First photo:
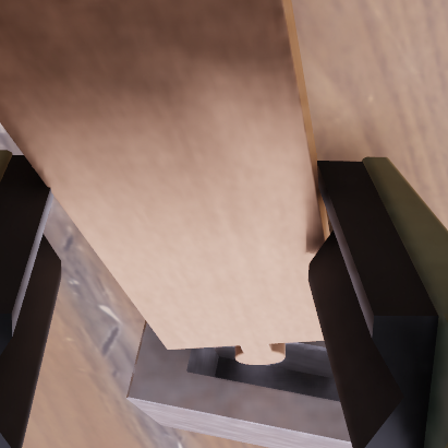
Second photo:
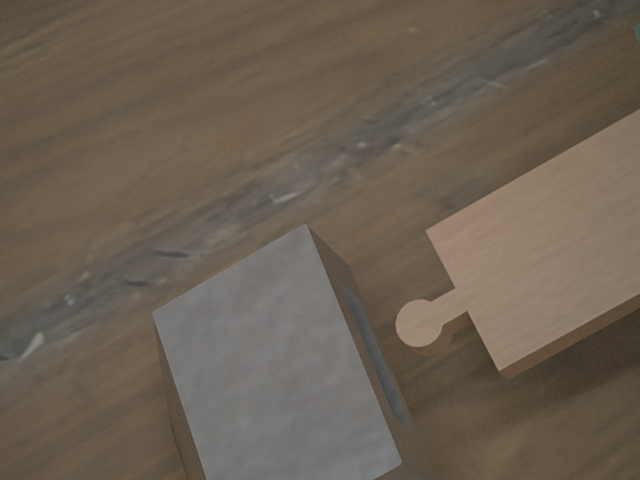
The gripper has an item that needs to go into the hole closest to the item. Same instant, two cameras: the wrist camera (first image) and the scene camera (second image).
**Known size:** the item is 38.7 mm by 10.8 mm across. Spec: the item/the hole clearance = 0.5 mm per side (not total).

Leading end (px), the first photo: (262, 342)
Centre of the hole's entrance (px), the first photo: (271, 362)
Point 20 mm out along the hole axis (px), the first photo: (262, 344)
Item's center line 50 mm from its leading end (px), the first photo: (231, 269)
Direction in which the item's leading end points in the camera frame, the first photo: [0.14, 0.49, 0.86]
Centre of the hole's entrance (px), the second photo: (375, 355)
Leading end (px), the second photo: (403, 339)
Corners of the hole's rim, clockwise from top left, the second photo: (338, 279), (359, 299), (414, 434), (393, 416)
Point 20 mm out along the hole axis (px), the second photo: (449, 314)
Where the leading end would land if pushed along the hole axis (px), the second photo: (378, 353)
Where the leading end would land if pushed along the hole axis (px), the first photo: (265, 348)
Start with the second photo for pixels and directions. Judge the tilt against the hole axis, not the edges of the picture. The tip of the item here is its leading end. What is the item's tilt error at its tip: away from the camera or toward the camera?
The tip is off by 3° toward the camera.
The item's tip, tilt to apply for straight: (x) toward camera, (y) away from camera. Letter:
y
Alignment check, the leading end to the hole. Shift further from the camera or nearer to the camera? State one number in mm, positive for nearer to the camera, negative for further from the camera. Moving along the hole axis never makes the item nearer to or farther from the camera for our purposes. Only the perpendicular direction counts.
3.6
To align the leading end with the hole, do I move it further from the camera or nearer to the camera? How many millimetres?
Nearer, 3.6 mm
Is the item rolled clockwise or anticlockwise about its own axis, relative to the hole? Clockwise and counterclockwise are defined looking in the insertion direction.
Anticlockwise
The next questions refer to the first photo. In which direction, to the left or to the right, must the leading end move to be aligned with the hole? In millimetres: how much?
Right, 1.4 mm
